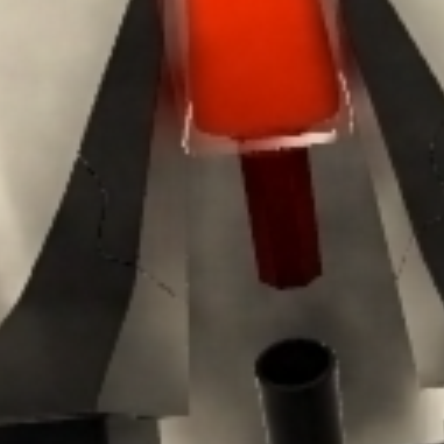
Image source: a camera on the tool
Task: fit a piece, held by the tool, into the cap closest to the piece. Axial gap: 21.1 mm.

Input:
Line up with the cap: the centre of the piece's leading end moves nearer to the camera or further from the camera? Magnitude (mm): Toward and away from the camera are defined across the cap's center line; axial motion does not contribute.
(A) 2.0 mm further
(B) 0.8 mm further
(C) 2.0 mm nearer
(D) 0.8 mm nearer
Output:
C
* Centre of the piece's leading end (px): [290, 270]
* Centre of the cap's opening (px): [294, 362]
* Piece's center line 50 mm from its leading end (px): [254, 18]
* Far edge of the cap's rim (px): [291, 340]
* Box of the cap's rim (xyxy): [260, 340, 329, 386]
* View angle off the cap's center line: 50°
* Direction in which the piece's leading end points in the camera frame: [0.12, 0.82, 0.56]
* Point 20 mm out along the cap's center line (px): [282, 282]
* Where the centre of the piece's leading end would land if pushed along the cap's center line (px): [302, 355]
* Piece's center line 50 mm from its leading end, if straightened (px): [252, 17]
